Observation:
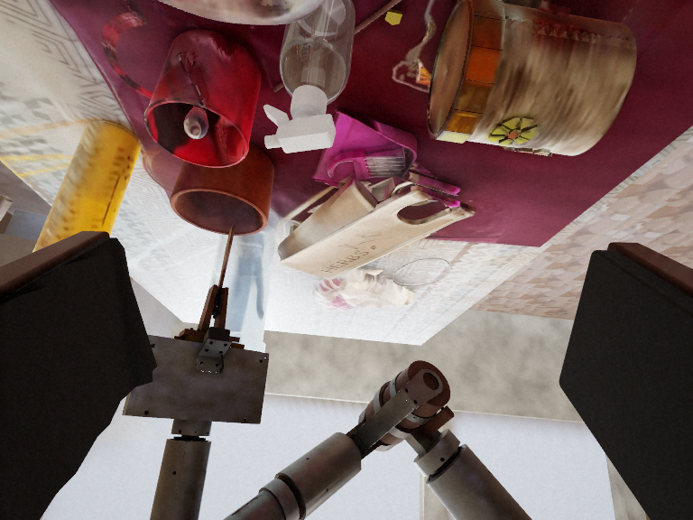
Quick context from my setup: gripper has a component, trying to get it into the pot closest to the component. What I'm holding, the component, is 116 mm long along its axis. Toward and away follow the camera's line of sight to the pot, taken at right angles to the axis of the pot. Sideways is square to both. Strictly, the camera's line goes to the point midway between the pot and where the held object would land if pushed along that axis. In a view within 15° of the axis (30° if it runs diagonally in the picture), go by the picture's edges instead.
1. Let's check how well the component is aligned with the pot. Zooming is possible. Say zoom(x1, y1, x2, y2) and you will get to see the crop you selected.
zoom(120, 90, 340, 310)
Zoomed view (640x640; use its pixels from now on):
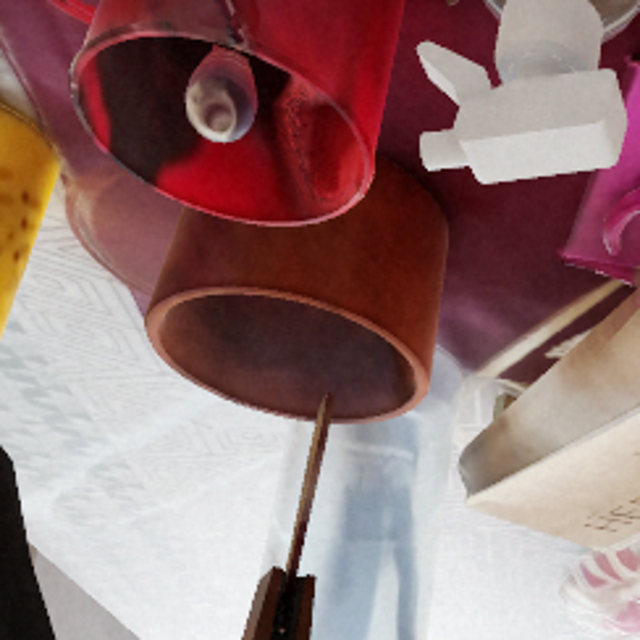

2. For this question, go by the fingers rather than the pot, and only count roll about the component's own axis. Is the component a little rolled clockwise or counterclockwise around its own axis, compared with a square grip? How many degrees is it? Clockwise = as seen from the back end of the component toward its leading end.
Unclear from this view: probably between 12.0° clockwise and 30.0° counterclockwise. A closer look or another angle would help.

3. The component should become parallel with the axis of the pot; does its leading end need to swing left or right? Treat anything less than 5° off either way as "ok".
ok

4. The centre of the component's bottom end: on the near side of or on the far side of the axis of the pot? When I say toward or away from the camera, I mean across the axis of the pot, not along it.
Far side

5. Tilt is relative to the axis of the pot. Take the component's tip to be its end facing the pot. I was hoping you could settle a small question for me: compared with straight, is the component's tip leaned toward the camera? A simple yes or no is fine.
No

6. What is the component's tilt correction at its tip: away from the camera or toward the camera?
The tip needs 3.7° toward the camera.
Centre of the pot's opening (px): (290, 362)
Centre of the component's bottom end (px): (327, 399)
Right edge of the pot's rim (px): (414, 391)
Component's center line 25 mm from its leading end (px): (317, 445)
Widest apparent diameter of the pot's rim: 264 px
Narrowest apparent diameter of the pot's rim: 112 px
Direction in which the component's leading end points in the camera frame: [0.06, -0.89, 0.44]
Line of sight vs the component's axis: 61.3°
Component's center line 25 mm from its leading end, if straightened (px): (317, 446)
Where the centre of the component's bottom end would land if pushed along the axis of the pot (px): (329, 388)
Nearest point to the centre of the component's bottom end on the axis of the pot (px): (288, 373)
